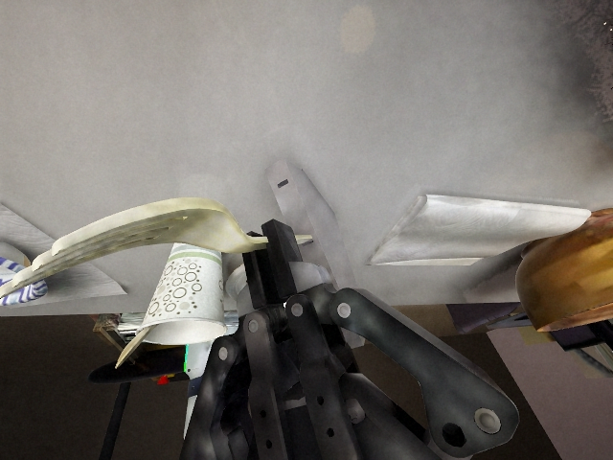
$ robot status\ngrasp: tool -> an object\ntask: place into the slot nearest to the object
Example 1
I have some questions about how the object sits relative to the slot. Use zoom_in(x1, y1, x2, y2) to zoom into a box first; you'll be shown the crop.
zoom_in(260, 180, 360, 280)
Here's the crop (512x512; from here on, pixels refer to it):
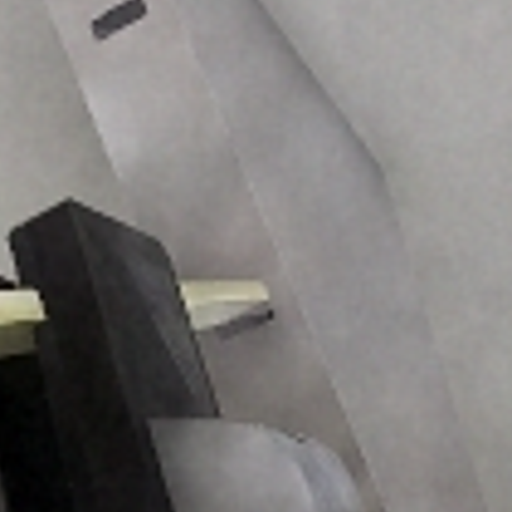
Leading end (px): (240, 302)
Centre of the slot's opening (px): (242, 318)
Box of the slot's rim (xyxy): [210, 294, 276, 342]
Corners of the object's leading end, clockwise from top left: (209, 307), (262, 279), (271, 297), (218, 325)
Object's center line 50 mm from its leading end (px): (103, 315)
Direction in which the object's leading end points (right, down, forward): [0.31, 0.01, 0.95]
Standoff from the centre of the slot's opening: 1.20 cm
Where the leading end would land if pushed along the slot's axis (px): (264, 299)
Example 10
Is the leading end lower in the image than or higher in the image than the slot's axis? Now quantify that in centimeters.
Higher, 0.26 cm
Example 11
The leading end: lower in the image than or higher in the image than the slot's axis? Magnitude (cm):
Higher, 0.26 cm
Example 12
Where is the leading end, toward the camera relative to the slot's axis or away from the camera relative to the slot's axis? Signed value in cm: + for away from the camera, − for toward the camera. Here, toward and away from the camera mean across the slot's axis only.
-0.41
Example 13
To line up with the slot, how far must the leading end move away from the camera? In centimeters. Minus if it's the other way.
0.41
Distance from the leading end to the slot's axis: 0.49 cm
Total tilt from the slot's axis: 1 deg
